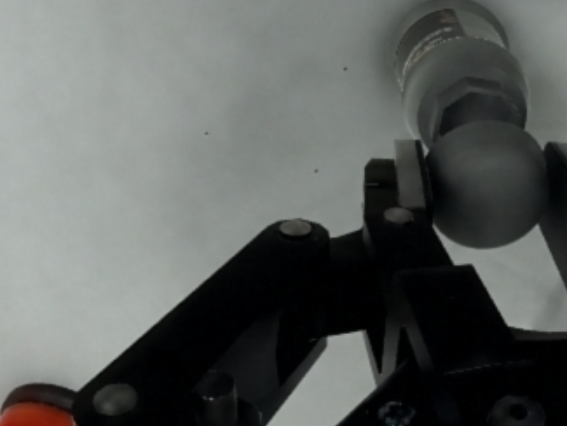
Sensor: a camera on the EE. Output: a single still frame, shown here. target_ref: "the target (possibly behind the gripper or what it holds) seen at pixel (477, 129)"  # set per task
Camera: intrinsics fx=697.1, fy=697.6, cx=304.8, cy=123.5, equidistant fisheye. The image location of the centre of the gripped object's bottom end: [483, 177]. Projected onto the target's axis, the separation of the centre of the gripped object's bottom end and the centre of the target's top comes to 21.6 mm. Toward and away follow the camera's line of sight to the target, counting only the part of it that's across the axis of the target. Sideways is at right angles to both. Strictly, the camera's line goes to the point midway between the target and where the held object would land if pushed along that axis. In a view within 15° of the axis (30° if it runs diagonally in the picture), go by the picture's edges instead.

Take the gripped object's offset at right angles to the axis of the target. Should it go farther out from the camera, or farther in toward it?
Farther in toward the camera, 2.5 mm.

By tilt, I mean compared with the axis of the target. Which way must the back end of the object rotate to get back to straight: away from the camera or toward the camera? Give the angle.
Toward the camera, 6°

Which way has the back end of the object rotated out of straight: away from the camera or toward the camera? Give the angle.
Away from the camera, 6°

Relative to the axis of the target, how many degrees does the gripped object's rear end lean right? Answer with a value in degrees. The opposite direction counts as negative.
-2

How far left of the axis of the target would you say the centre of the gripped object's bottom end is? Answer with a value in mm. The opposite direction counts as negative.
2.7

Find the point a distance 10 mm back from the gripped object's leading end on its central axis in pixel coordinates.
[489, 201]

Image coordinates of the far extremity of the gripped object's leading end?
[500, 225]

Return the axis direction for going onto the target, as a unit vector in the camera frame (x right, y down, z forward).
[0.08, -0.38, 0.92]

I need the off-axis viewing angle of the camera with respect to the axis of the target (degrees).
25

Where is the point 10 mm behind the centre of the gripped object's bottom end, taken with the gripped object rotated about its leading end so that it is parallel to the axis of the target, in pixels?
[490, 197]

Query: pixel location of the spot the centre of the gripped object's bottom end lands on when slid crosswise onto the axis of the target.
[490, 164]

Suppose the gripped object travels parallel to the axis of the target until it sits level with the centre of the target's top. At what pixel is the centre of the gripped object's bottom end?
[471, 141]
